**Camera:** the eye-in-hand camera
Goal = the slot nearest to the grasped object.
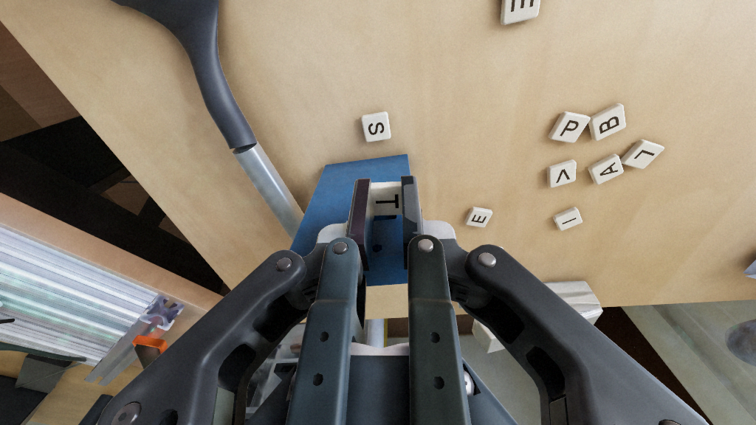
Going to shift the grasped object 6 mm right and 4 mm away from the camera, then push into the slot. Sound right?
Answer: Not yet. That move goes the wrong way. Tilt the grasped object's tail end 4° left and 6° away from the camera, pivoting on its leading end. Move the grasped object 6 mm left and 4 mm away from the camera. Then guide it straight in.
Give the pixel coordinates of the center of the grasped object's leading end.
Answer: (388, 213)
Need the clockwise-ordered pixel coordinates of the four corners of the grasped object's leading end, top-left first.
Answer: (370, 211), (405, 209), (406, 215), (370, 216)
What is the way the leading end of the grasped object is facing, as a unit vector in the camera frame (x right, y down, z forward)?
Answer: [0.08, 0.73, 0.68]
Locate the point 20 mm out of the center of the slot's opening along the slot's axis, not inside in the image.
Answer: (371, 186)
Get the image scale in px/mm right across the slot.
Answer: 1.8
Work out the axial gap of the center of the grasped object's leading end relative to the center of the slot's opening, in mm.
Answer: 4 mm
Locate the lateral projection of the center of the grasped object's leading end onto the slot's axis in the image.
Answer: (376, 210)
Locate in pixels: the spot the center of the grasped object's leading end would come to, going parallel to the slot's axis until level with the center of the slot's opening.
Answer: (389, 219)
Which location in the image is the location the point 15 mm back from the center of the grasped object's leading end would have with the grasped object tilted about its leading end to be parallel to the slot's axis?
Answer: (384, 189)
